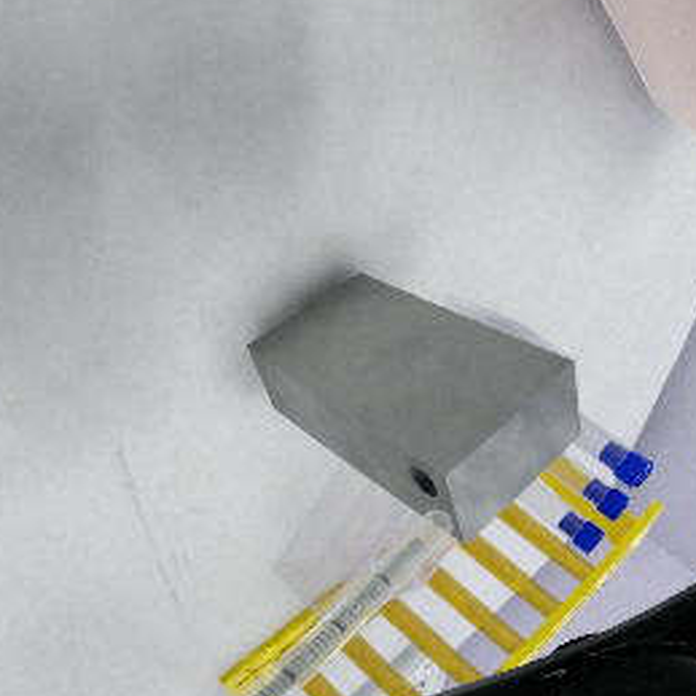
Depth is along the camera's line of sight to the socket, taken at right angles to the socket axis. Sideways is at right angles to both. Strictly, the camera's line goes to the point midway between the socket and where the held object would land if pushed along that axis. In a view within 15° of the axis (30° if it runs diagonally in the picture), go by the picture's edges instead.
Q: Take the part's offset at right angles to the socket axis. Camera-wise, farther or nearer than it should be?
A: Nearer
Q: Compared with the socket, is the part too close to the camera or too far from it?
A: Too close
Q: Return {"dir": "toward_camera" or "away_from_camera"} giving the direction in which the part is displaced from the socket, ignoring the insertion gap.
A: {"dir": "toward_camera"}
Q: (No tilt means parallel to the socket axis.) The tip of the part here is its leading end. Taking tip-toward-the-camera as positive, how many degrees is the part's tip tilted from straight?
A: -14 degrees
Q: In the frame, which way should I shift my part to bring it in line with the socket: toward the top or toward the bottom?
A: top
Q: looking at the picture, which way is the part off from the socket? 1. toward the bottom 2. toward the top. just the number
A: 1
